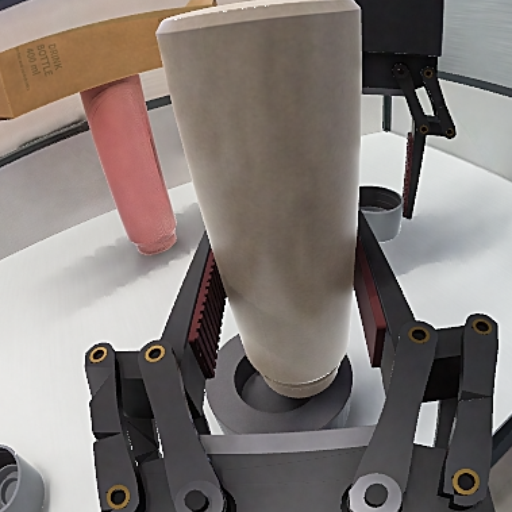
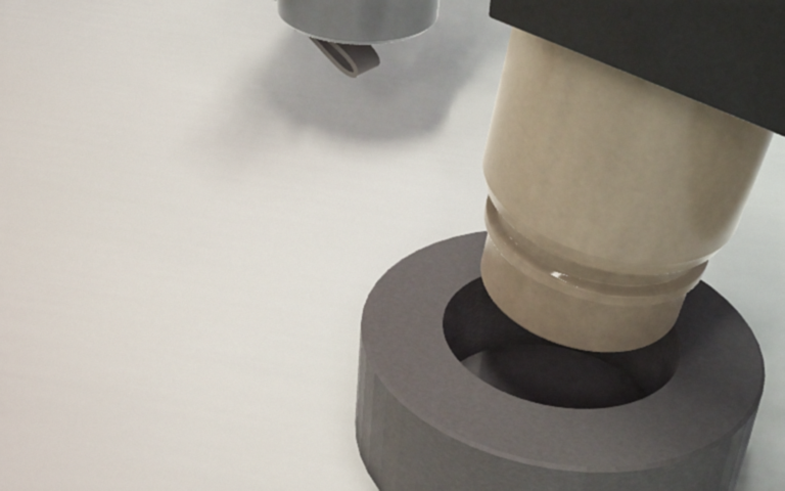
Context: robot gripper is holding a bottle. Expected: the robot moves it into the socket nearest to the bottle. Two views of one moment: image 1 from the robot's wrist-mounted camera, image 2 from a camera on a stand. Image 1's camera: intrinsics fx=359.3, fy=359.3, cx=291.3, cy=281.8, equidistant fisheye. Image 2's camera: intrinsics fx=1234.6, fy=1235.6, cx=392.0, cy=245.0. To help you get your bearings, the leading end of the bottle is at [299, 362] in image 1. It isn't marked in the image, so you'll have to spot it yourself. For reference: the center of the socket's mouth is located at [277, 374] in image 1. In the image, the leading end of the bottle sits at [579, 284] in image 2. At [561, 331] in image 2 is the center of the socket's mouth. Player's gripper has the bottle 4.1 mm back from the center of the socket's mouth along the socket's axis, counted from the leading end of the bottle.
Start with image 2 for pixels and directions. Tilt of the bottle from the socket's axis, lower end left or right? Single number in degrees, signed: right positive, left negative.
-6
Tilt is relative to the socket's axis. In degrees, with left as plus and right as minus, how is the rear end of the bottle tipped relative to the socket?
-6°
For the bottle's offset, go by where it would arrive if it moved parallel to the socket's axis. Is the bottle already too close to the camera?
No
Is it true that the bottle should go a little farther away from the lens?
No
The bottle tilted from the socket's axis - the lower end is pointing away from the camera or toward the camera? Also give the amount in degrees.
4° away
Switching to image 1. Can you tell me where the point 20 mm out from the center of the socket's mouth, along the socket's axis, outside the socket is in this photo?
[274, 354]
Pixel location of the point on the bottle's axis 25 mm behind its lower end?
[296, 340]
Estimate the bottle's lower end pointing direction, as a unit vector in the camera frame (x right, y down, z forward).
[0.08, 0.68, 0.73]
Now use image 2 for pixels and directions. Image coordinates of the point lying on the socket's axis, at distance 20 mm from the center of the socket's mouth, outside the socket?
[573, 257]
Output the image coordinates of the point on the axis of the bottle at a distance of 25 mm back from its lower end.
[605, 197]
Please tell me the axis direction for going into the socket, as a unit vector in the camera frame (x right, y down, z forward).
[-0.06, 0.84, 0.53]
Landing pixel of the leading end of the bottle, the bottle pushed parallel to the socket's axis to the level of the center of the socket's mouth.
[576, 298]
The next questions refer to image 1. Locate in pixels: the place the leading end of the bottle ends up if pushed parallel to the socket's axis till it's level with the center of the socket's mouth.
[299, 367]
